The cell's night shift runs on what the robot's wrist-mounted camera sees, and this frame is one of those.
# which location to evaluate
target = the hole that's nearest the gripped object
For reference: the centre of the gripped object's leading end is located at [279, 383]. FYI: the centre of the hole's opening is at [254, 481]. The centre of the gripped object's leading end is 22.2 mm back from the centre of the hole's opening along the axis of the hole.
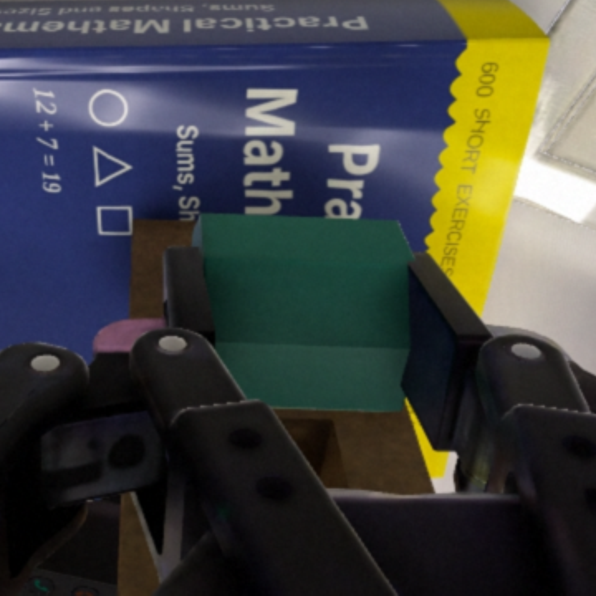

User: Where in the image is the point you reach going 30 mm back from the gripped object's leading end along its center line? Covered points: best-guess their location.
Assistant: [299, 270]

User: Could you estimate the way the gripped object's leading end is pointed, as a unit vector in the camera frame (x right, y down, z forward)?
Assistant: [-0.04, 0.82, 0.57]

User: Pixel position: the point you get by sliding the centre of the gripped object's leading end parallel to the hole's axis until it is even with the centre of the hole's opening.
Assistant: [267, 452]

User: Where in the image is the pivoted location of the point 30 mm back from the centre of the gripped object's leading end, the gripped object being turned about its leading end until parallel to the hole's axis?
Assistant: [297, 272]

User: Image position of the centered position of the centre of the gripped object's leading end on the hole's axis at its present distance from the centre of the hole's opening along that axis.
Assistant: [265, 411]

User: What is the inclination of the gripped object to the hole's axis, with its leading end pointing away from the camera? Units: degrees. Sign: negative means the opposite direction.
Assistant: -1

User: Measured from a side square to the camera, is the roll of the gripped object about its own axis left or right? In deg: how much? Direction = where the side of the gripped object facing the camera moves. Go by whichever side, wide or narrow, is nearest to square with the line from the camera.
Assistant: right, 14°

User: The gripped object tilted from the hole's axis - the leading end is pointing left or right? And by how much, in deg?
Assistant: left, 1°

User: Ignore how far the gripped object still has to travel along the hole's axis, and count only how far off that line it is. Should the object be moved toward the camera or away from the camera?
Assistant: toward the camera

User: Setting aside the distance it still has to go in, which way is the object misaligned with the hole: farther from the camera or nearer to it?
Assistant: Farther

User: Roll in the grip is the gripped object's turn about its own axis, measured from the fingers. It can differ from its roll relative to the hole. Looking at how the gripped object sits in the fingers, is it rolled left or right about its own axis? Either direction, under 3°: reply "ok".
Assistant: ok

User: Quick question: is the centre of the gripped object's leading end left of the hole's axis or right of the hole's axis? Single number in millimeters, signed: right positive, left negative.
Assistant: 2
